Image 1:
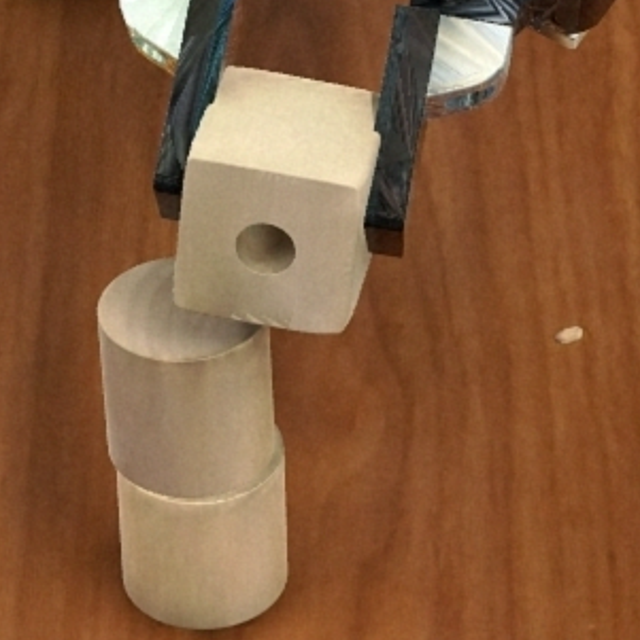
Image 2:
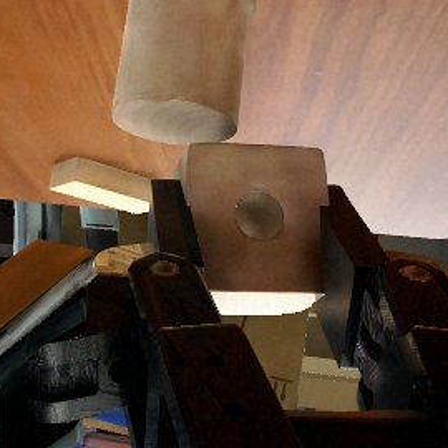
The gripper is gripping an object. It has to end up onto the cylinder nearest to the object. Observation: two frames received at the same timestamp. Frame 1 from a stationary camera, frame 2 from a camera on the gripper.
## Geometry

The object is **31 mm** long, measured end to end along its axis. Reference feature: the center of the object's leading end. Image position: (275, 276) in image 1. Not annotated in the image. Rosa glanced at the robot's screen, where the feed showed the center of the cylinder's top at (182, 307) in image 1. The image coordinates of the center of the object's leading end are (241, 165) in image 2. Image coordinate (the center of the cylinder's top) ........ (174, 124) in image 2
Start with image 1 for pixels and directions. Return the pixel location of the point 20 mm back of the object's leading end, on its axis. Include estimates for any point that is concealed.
(285, 178)

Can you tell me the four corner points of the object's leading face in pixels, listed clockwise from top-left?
(208, 212), (377, 244), (344, 343), (170, 310)

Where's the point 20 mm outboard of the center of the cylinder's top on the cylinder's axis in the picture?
(177, 211)

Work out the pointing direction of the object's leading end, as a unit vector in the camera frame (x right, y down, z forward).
[-0.05, 0.81, 0.59]

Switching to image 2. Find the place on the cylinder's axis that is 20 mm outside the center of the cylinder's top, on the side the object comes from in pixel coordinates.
(164, 211)

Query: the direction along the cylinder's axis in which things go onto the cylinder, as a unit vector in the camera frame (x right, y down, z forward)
[0.12, -0.94, 0.33]

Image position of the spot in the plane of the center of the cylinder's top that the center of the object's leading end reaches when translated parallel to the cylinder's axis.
(243, 133)

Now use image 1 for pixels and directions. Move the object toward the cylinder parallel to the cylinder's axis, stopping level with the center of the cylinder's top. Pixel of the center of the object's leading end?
(276, 313)

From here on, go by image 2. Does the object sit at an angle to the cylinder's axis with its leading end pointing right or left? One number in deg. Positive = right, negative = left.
-6.2

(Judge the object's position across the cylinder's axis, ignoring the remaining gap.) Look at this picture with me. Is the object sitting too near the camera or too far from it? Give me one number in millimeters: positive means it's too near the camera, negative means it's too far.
-1.2 mm

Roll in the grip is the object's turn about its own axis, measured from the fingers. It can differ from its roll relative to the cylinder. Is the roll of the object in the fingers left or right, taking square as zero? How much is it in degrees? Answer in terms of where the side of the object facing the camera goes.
Right, 2.6 degrees

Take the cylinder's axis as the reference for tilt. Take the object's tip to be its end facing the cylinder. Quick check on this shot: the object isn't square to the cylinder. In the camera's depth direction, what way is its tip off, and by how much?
Away from the camera, 1.9°
